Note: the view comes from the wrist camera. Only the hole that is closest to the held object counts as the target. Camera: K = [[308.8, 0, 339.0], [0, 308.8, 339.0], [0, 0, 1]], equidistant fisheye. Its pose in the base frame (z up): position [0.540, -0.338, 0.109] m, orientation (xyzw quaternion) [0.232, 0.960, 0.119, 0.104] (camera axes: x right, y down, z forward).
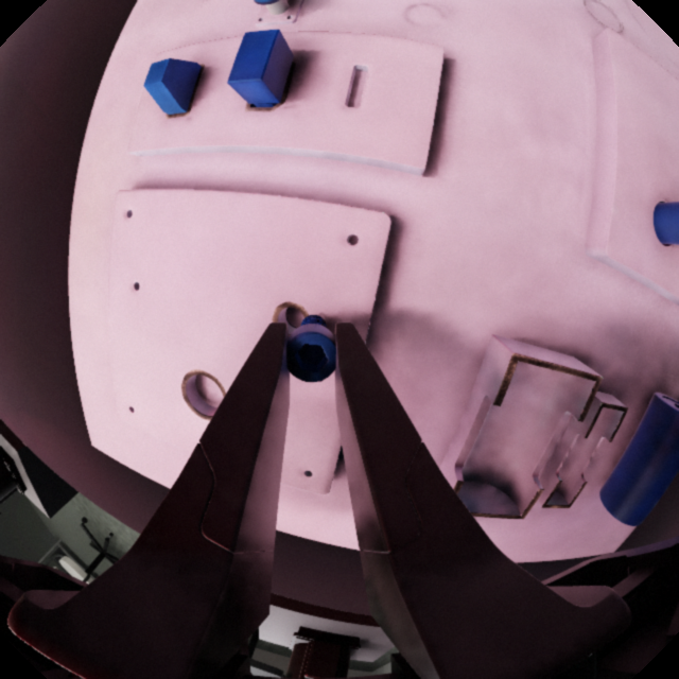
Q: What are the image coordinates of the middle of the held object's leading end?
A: [313, 326]
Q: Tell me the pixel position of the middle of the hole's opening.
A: [291, 321]
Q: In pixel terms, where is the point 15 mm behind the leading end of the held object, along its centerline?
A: [312, 341]
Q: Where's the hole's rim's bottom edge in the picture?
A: [291, 335]
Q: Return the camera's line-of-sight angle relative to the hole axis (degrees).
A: 21.5
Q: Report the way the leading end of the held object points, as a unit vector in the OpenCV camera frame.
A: [-0.06, -0.30, 0.95]
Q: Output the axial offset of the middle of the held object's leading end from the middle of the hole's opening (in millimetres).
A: 1.4
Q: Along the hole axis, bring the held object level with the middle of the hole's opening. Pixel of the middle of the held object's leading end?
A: [314, 325]
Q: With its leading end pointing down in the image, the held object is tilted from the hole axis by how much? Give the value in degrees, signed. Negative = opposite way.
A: -1.0
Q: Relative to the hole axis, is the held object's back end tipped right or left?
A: right
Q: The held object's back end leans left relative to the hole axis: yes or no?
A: no
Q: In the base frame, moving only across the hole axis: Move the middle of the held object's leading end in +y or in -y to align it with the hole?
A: -y
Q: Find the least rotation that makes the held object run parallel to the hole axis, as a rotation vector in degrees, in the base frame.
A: [6, 10, 0]
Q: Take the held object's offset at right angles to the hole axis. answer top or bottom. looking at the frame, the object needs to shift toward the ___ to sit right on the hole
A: top
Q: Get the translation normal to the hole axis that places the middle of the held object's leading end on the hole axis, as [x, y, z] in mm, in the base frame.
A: [6.3, -4.8, 0.0]
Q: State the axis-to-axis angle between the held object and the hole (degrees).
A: 11.8
